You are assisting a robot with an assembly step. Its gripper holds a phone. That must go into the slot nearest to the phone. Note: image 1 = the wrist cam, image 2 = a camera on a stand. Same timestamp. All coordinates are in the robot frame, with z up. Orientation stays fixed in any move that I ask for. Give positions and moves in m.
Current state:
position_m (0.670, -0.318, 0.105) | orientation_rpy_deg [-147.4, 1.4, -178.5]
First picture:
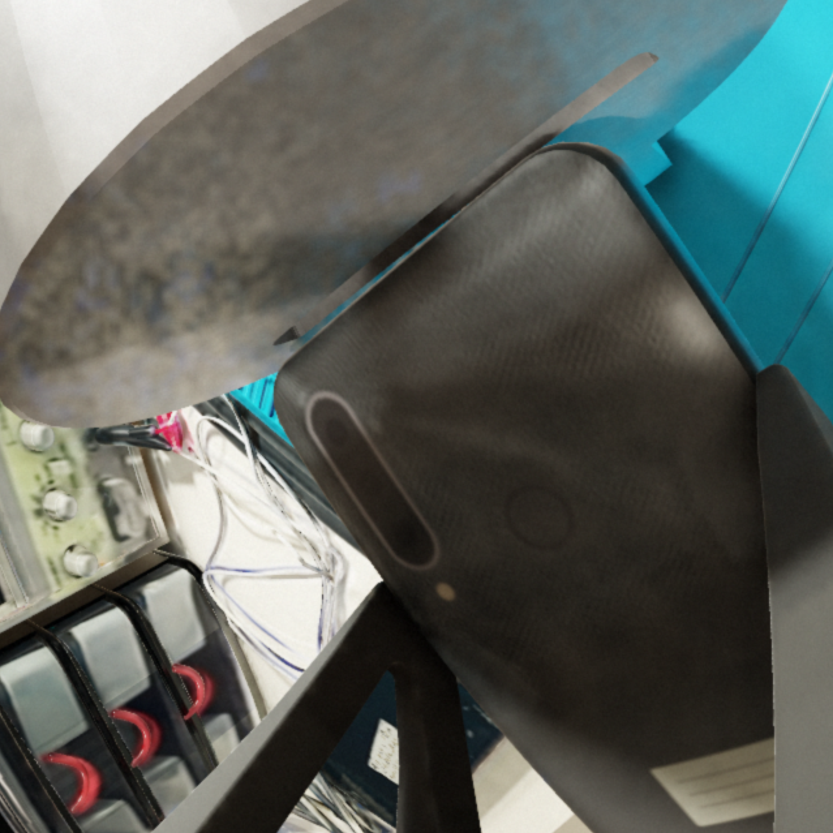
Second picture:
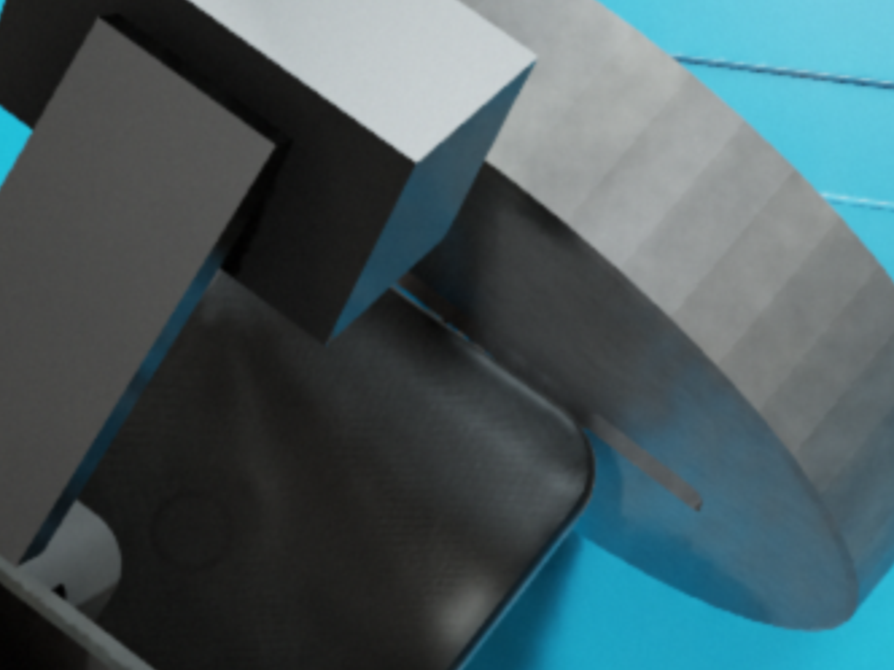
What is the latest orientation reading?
[-147.4, 1.4, -178.5]
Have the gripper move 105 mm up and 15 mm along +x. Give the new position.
(0.685, -0.318, 0.210)
